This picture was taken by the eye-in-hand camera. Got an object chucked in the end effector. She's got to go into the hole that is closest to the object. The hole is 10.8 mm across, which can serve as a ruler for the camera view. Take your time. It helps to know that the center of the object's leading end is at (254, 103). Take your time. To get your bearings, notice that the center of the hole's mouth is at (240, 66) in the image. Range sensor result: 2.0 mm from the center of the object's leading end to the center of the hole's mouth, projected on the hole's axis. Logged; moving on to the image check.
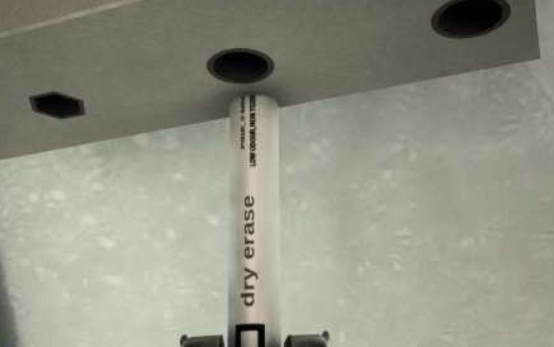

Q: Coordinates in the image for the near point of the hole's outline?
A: (240, 51)
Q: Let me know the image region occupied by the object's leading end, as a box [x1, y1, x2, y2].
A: [230, 92, 278, 114]
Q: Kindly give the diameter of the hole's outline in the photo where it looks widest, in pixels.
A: 55
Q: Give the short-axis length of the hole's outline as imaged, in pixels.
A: 29
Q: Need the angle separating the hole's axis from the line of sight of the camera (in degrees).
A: 59
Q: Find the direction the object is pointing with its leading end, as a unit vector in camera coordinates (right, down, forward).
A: [0.01, -0.95, 0.30]
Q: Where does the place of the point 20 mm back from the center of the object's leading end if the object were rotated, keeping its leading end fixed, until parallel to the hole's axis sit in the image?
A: (253, 192)
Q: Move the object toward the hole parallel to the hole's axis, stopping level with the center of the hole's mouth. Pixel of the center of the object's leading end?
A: (254, 95)
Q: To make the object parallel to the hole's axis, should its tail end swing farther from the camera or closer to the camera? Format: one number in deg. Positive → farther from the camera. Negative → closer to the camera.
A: -1
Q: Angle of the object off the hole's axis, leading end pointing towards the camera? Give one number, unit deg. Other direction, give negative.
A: 1
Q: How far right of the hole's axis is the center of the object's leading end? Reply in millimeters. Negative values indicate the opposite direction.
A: 2.8
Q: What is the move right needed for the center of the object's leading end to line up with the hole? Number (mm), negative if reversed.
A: -2.8
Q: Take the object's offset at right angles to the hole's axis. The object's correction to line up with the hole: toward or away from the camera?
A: Toward
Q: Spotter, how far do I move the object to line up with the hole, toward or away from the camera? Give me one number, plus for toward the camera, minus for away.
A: +11.5 mm
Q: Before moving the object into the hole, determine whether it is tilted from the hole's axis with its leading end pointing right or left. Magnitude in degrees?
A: 0 deg
